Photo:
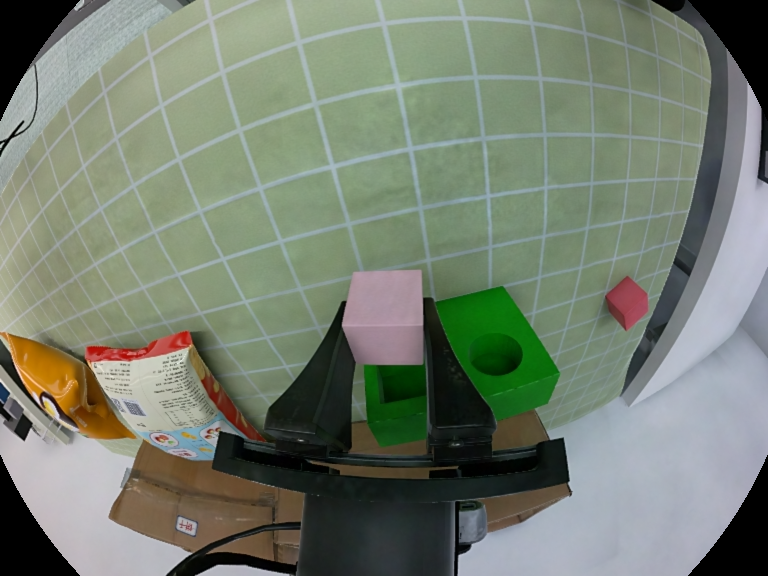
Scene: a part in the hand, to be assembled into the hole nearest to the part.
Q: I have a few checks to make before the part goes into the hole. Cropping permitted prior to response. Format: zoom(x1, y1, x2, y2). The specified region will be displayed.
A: zoom(290, 220, 500, 430)
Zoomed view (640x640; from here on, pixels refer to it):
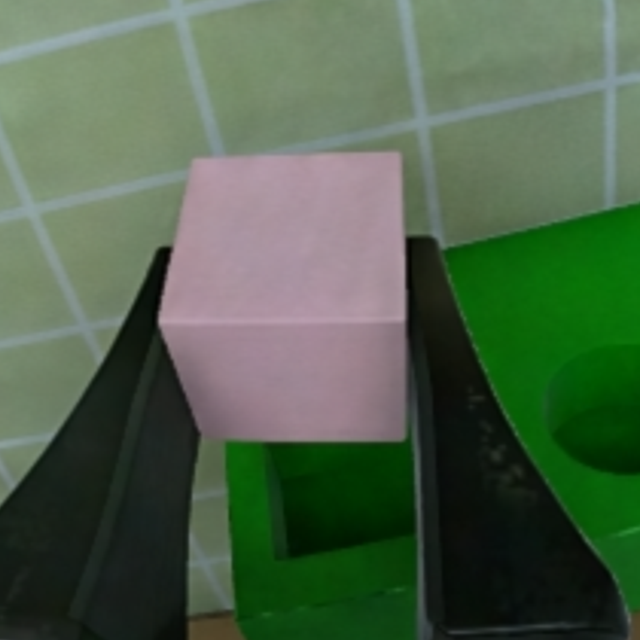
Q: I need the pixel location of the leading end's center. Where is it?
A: x=308, y=359
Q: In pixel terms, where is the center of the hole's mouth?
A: x=353, y=471
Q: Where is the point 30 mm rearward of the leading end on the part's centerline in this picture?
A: x=290, y=249
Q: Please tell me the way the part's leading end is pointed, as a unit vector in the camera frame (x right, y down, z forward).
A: [0.11, 0.70, 0.71]
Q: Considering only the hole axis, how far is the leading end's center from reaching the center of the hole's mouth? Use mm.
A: 32 mm
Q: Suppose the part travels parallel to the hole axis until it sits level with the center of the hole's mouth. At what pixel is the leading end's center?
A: x=336, y=464
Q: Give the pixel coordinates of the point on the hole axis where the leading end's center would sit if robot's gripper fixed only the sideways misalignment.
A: x=327, y=366
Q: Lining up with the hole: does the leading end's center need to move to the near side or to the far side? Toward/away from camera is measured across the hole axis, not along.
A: Near side
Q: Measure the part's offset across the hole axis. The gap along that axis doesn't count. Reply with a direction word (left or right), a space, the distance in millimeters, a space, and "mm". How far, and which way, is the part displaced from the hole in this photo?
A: left 3 mm
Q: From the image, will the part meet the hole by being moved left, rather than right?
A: No
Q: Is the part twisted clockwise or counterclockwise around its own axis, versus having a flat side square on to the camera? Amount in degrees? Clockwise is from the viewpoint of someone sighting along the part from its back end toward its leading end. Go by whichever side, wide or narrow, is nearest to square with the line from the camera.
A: Clockwise, 11°
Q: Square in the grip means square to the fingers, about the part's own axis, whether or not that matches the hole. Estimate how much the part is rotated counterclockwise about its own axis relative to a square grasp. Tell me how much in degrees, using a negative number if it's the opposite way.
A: -1
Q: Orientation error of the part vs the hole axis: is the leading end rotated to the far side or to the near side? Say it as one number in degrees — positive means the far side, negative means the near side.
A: +10
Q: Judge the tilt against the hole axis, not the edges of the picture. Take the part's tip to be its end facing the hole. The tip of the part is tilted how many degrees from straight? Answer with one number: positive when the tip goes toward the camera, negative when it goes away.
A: -10°
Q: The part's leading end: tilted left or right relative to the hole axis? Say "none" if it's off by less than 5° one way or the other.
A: none
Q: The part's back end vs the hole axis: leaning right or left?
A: Right
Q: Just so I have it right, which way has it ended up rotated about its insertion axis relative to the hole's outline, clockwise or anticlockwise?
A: Clockwise
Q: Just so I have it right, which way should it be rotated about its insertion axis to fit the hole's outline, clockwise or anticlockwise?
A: Anticlockwise
